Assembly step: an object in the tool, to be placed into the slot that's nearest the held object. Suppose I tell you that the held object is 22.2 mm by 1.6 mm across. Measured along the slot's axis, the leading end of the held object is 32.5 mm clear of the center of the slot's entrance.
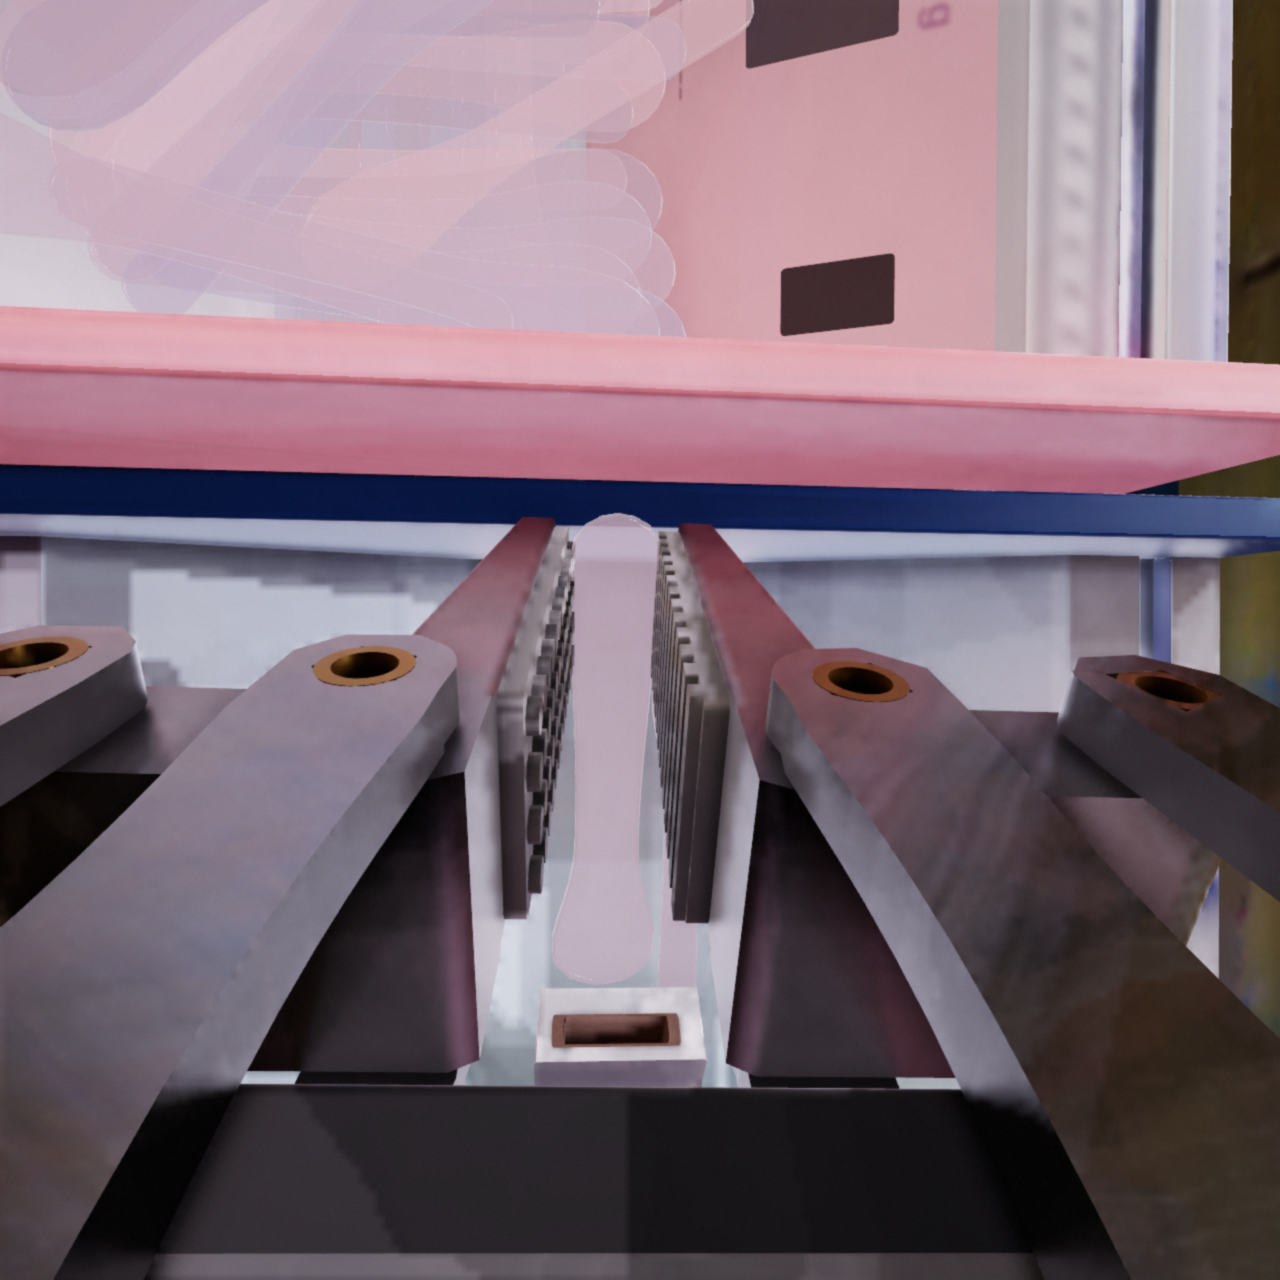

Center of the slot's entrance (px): [616, 1029]
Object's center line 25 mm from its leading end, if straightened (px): [606, 912]
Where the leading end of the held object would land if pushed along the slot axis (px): [596, 1057]
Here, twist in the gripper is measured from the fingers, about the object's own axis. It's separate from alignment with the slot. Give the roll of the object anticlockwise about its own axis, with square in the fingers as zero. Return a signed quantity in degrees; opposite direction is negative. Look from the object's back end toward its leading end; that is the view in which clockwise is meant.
4.1
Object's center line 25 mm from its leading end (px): [603, 921]
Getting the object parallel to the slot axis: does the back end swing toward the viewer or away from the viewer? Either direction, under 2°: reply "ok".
Away
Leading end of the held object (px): [601, 981]
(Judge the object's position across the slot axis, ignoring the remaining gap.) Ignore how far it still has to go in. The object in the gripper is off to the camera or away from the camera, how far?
To the camera, 7.6 mm.
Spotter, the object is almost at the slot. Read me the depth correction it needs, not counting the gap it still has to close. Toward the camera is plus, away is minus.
-7.6 mm
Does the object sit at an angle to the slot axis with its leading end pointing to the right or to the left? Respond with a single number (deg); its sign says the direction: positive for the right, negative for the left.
1.0
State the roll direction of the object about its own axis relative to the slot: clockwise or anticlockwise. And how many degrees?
2.0° anticlockwise
